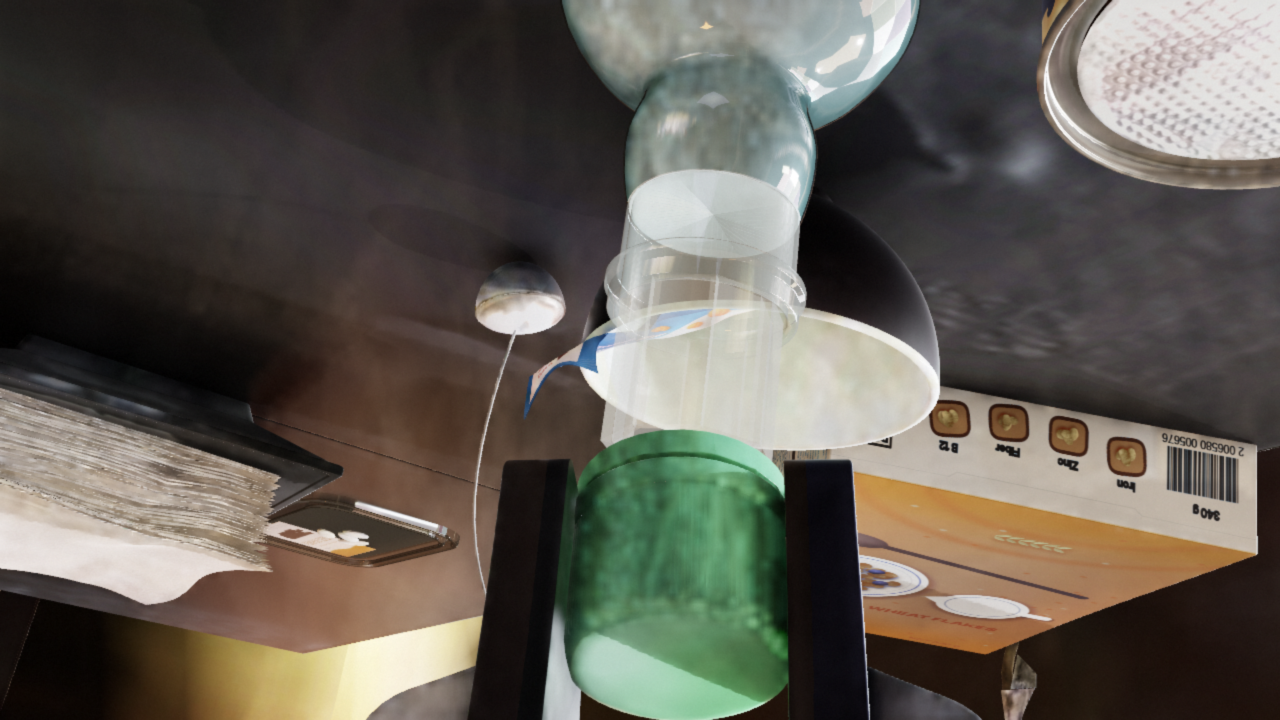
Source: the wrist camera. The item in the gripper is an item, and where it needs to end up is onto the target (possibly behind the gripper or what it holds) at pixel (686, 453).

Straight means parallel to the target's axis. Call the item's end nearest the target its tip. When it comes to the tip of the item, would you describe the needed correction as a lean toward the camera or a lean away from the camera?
Toward
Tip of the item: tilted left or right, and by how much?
Left by 4°
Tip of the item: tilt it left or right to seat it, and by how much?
Right by 4°
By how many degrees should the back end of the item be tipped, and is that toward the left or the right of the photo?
4°, toward the left.
